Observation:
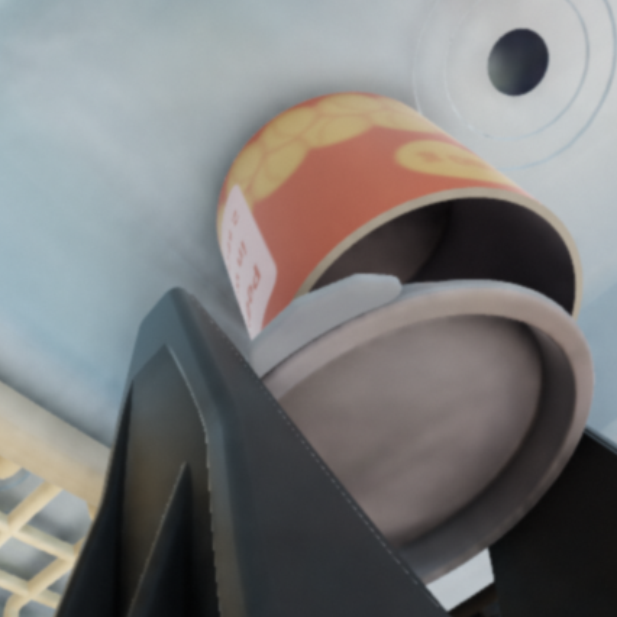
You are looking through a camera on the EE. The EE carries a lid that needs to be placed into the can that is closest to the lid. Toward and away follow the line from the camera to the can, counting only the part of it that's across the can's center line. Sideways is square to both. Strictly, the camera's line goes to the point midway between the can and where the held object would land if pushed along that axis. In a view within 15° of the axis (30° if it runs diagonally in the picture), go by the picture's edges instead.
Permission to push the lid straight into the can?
No. Tilt the lid's tail end 3° to the left, pivoting on its leading end. Move the lid 16.4 mm to the right and 8.5 mm further from the camera. Then push it straight in.
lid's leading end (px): [382, 447]
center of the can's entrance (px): [438, 345]
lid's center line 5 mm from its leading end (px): [396, 470]
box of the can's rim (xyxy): [280, 196, 574, 459]
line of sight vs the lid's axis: 53°
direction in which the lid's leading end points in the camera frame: [-0.43, -0.60, 0.67]
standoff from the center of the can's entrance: 19.8 mm
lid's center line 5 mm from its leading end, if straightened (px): [394, 471]
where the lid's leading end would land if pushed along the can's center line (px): [340, 365]
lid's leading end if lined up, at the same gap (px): [490, 419]
